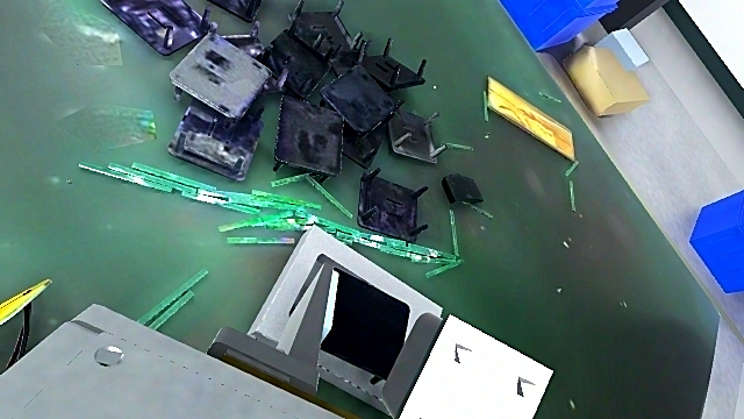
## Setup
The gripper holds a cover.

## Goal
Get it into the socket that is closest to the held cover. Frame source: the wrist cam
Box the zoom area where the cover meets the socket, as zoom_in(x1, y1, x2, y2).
zoom_in(110, 109, 420, 419)
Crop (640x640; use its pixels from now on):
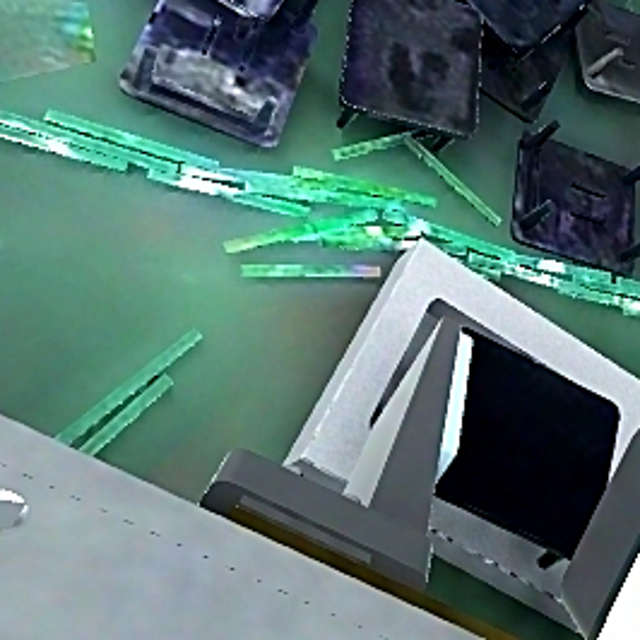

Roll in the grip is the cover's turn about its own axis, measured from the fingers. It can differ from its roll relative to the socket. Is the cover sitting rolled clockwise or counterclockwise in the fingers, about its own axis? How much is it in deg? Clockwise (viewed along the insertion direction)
Clockwise, 1 degree

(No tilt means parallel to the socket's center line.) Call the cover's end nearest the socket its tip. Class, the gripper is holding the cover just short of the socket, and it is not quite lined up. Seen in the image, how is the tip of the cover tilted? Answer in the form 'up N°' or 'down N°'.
down 15°

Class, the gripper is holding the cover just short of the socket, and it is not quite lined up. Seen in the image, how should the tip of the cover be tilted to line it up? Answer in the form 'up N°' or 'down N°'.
up 15°

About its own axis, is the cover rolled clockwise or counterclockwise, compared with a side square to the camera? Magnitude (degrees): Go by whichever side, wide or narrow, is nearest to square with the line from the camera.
Counterclockwise, 23 degrees

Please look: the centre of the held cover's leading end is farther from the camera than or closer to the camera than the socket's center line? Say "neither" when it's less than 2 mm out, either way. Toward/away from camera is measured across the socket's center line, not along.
Closer

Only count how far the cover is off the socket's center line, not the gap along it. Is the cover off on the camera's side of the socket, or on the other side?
the camera's side
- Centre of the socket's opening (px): [480, 406]
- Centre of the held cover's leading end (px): [488, 469]
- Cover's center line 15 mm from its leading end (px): [515, 440]
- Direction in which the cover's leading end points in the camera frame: [-0.44, 0.62, 0.65]
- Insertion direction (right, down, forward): [-0.50, 0.39, 0.77]
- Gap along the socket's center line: 8.3 mm
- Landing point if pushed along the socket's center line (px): [472, 474]
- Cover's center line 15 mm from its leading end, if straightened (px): [520, 459]
